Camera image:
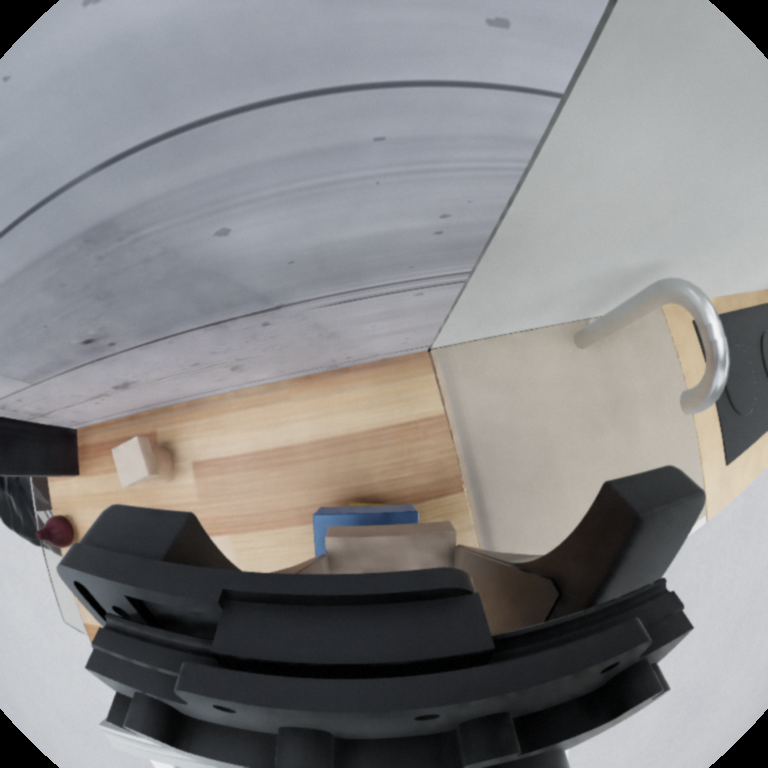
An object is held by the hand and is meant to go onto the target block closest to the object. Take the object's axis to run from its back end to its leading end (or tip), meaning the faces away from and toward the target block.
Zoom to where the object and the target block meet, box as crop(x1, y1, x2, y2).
crop(280, 380, 540, 640)
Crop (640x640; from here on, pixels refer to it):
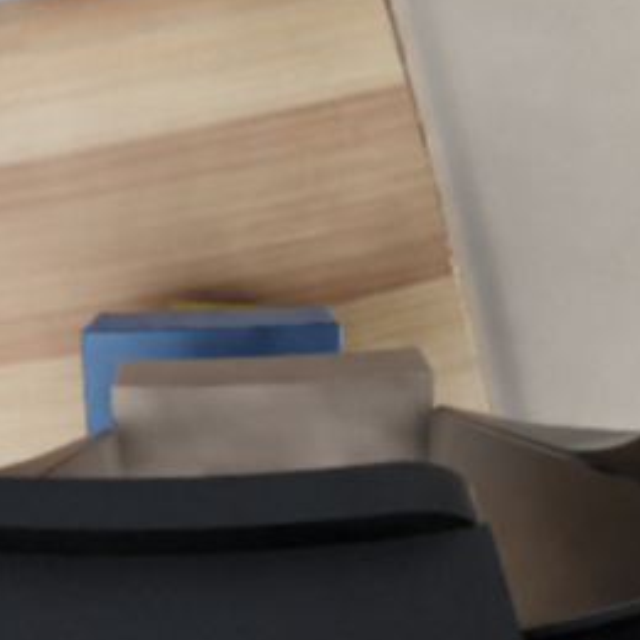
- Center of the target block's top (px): (212, 388)
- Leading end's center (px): (272, 420)
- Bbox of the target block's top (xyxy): [78, 321, 344, 448]
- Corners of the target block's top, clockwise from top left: (78, 328), (341, 321), (344, 440), (85, 448)
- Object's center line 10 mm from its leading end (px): (275, 441)
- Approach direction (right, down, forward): [-0.04, 0.19, 0.98]
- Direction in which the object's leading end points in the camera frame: [-0.04, 0.04, 1.00]
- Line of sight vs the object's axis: 25°
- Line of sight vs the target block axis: 14°
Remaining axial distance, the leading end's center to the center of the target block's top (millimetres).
Hard to tell from nearly end-on: probably 17 to 38 mm. A look from the side would help.
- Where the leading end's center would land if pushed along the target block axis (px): (267, 394)
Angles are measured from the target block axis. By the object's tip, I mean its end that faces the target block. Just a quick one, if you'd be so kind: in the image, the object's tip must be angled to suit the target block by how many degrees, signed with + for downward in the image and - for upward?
+9°
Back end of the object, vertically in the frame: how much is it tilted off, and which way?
9°, down
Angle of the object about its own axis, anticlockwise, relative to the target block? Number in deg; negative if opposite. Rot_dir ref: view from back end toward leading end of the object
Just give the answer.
0
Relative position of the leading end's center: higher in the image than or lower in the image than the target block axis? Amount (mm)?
1.3 mm lower
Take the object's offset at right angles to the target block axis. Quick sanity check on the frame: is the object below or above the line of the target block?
Below
